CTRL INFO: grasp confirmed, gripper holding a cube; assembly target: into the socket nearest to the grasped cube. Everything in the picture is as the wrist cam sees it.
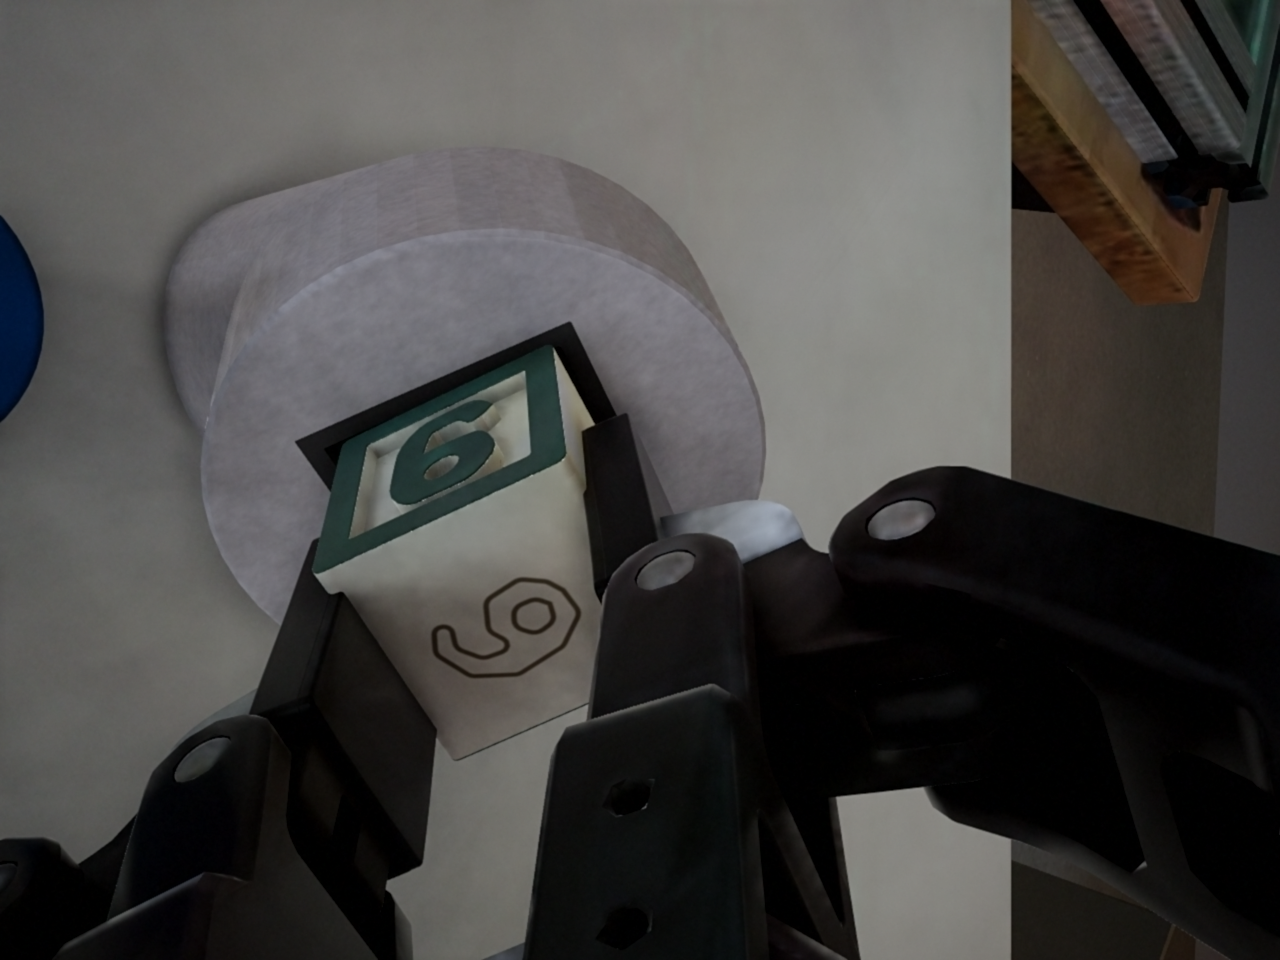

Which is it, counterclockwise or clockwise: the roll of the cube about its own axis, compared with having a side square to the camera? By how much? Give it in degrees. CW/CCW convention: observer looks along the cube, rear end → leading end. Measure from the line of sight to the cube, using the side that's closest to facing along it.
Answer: Counterclockwise, 25.8°
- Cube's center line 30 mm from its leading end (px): (506, 621)
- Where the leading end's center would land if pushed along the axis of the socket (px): (499, 468)
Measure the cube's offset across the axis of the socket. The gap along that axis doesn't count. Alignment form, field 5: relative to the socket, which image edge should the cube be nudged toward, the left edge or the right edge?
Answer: Left edge
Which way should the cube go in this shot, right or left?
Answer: It should go left.
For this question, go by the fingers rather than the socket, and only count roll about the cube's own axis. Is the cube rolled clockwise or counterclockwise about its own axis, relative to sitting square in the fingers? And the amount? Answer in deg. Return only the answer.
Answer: Counterclockwise, 2.3°
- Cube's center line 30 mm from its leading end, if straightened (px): (523, 645)
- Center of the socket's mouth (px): (496, 491)
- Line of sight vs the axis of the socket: 36.6°
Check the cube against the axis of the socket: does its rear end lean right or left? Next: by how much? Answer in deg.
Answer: Left, 2.9°
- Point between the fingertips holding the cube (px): (506, 545)
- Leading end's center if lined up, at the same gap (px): (498, 509)
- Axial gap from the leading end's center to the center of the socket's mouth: 3.9 mm
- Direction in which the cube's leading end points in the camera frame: [-0.12, -0.49, 0.86]
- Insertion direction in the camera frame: [-0.18, -0.58, 0.79]
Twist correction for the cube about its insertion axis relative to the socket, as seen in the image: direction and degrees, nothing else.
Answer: clockwise 2.3°
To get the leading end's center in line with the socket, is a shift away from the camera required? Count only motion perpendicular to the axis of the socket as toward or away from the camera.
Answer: Yes
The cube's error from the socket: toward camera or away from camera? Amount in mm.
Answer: Toward camera, 3.9 mm.
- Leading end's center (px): (501, 485)
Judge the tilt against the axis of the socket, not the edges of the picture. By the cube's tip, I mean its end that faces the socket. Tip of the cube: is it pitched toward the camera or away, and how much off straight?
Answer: Away, 7.0°
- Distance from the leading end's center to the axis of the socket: 3.9 mm
